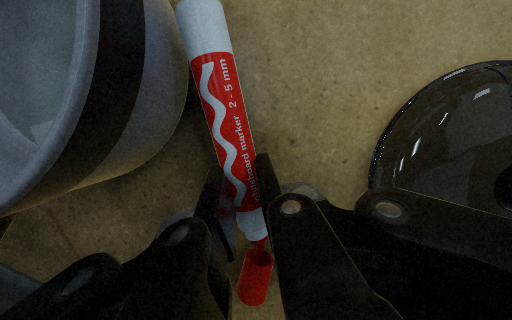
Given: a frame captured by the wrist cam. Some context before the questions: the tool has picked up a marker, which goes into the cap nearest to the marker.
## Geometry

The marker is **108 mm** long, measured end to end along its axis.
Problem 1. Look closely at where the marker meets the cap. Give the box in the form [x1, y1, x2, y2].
[190, 180, 320, 310]
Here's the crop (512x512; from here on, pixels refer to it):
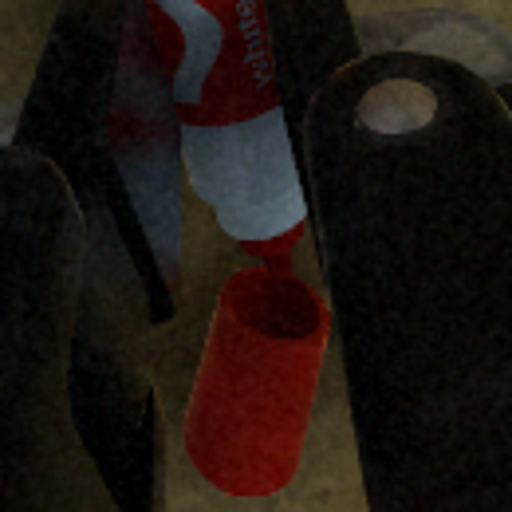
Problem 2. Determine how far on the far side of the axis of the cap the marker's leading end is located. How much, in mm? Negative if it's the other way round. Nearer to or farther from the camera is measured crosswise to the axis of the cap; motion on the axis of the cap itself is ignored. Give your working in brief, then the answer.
Leading end at (281, 269), cap at (275, 304)
Gap along the axis ≈ 10.2 mm
Pushed straight in, it lands at (264, 337)
Its miss has a component of 35.5 px closer to the camera
Scale that way ≈ 4.99 px/mm
Offset = 35.5 / 4.99 = 7.1 mm
=> -7.1
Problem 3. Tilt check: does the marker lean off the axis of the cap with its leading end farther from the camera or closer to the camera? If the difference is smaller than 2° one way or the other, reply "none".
Farther
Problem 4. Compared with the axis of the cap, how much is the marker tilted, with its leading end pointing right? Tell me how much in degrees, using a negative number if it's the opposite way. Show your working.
Leading end at (281, 269)
30 mm back along its center line: (227, 66)
If it were straight, that would be at (334, 57)
The difference has a component of 98.3 px left
At about 8.05 px/mm, that's 98.3 / 8.05 = 12.2 mm
Its rear end leans asin(12.2 / 30) = 24° that way, so its leading end points right
=> 24
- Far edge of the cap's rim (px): (282, 275)
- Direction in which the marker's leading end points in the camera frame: [0.22, 0.95, 0.23]
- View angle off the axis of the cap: 54°
